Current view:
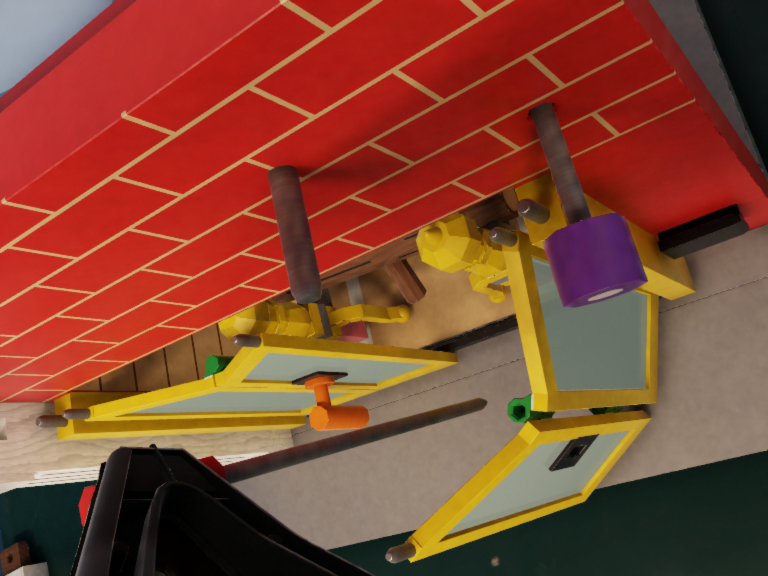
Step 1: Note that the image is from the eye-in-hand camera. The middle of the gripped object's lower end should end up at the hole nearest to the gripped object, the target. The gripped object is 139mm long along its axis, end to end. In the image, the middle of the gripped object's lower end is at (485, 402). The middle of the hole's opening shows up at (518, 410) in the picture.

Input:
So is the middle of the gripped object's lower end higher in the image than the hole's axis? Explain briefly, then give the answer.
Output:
Leading end at (485, 402), hole at (518, 410)
Gap along the axis ≈ 33.7 mm
Pushed straight in, it lands at (528, 401)
Its miss has a component of 8.5 px toward the top of the picture
Scale that way ≈ 2.85 px/mm
Offset = 8.5 / 2.85 = 3.0 mm
=> Yes
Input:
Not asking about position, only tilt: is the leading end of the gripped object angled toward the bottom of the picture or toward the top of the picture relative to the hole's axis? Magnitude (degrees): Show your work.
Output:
Leading end at (485, 402)
50 mm back along its center line: (393, 428)
If it were straight, that would be at (400, 403)
The difference has a component of 24.7 px toward the bottom of the picture
At about 3.81 px/mm, that's 24.7 / 3.81 = 6.5 mm
Its rear end leans asin(6.5 / 50) = 7° that way, so its leading end points toward the top of the picture
=> 7° up
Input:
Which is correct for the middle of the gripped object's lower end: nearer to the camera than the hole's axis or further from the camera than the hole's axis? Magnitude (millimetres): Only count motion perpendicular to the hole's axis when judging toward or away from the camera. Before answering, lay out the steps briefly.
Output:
Leading end at (485, 402), hole at (518, 410)
Gap along the axis ≈ 33.7 mm
Pushed straight in, it lands at (528, 401)
Its miss has a component of 10.9 px nearer to the camera
Scale that way ≈ 2.61 px/mm
Offset = 10.9 / 2.61 = 4.2 mm
=> 4.2 mm nearer
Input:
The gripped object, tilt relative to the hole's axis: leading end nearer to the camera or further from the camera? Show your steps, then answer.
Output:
If it were straight, the gripped object would be seen about 27° from end-on
It's seen about 31° from end-on
Its rear end leans 31 - 27 = 4° further from the camera, so its leading end points nearer to the camera
=> Nearer
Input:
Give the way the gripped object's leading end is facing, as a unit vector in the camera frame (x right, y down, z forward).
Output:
[0.60, -0.02, 0.80]
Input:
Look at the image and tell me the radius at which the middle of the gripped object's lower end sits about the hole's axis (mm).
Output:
5.1
